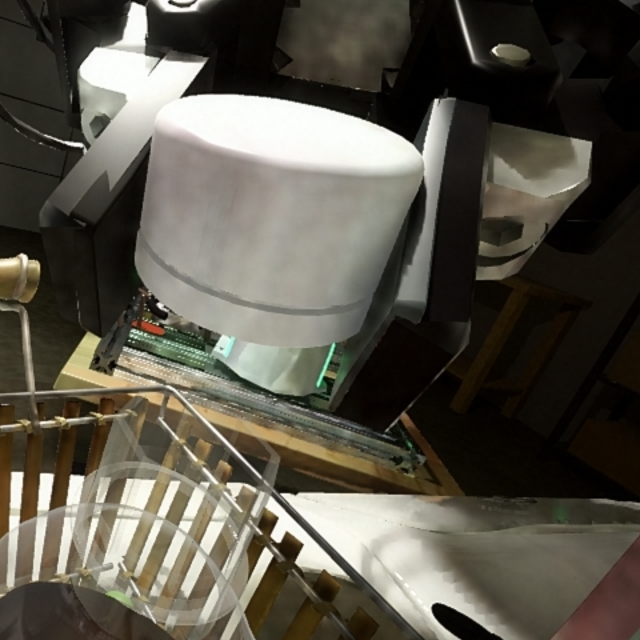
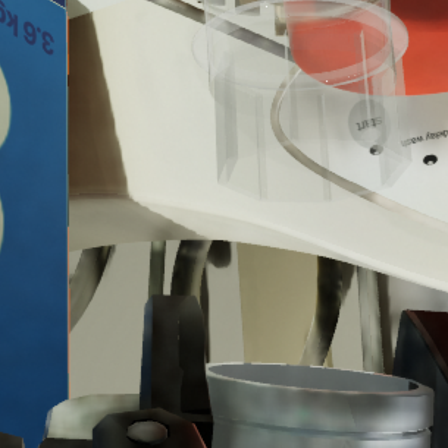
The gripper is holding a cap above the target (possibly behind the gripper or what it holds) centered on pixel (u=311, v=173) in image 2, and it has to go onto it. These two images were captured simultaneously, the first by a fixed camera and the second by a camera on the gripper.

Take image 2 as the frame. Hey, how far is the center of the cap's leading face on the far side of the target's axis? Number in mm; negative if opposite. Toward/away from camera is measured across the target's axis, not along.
2.6
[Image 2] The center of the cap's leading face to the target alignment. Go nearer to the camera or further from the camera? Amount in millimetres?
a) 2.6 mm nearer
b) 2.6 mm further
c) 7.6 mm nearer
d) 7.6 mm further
a
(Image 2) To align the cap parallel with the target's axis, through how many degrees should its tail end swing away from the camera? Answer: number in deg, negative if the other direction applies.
-15.9
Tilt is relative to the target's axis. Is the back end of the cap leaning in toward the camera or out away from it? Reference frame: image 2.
away
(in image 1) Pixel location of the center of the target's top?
(198, 436)
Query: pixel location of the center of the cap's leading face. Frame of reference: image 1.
(248, 273)
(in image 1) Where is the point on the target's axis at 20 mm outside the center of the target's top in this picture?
(241, 319)
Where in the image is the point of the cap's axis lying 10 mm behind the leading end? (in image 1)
(266, 203)
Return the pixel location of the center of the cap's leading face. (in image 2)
(311, 376)
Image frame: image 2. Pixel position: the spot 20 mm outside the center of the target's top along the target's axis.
(321, 317)
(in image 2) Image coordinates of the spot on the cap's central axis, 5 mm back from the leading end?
(309, 415)
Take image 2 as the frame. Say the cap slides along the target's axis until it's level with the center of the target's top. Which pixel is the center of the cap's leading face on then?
(299, 180)
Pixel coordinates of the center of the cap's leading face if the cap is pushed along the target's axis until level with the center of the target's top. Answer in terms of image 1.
(186, 441)
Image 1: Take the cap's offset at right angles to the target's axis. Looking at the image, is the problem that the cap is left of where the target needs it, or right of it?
It's left of it.
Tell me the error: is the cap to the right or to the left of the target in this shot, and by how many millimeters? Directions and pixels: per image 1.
To the left, 1.4 millimeters
